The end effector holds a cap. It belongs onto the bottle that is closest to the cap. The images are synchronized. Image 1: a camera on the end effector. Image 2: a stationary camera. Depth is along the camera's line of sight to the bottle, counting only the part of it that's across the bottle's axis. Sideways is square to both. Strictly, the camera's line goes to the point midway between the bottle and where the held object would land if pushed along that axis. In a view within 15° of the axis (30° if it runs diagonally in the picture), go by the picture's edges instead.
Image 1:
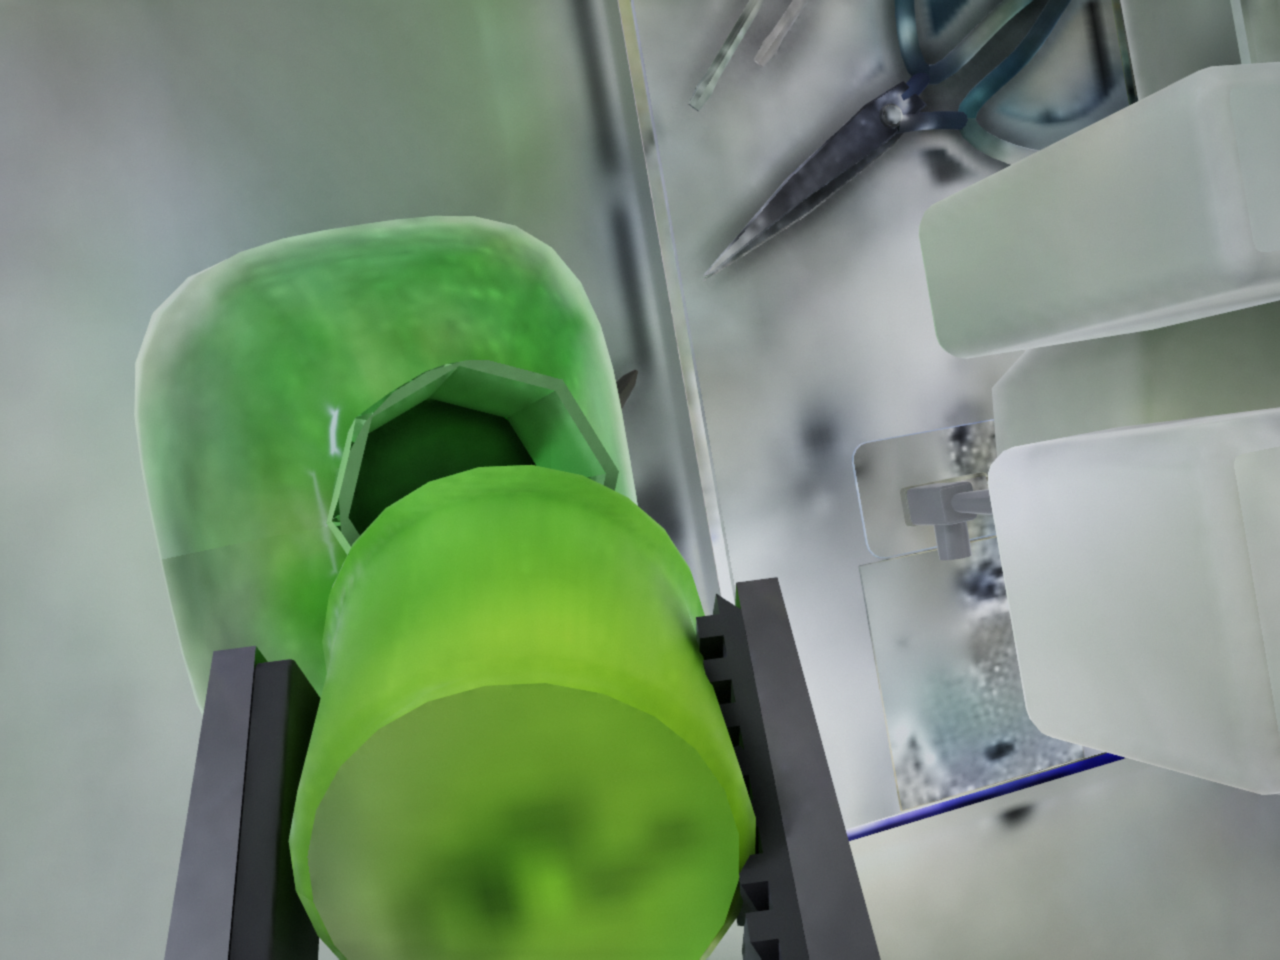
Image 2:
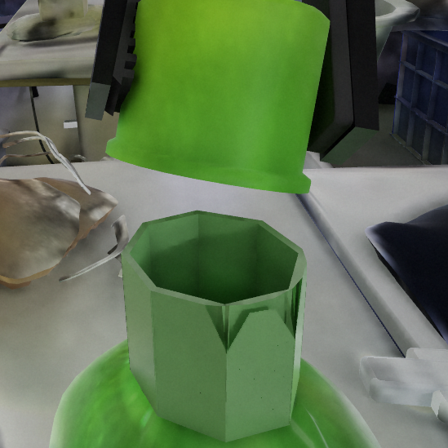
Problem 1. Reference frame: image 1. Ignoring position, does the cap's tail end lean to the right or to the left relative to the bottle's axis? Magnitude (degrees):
13 degrees left
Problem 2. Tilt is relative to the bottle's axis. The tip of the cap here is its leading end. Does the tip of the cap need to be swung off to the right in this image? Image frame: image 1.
No.
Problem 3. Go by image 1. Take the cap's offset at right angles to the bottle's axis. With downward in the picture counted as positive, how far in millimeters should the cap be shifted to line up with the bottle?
-14.6 mm
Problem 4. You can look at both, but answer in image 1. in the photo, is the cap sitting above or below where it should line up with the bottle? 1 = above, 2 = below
2
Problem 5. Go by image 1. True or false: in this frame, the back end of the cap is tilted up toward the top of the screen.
False
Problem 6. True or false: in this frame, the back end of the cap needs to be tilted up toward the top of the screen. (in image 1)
True
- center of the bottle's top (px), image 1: (482, 494)
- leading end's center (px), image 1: (518, 638)
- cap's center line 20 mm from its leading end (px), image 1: (508, 749)
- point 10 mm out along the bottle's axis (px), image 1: (499, 491)
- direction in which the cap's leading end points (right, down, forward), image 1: [-0.06, -0.32, 0.95]
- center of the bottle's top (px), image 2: (209, 252)
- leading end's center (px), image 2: (198, 172)
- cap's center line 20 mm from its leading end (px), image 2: (223, 73)
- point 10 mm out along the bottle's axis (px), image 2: (208, 205)
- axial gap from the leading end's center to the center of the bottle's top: 9.2 mm
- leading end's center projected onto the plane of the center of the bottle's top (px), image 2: (199, 212)
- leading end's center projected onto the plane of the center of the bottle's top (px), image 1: (501, 630)
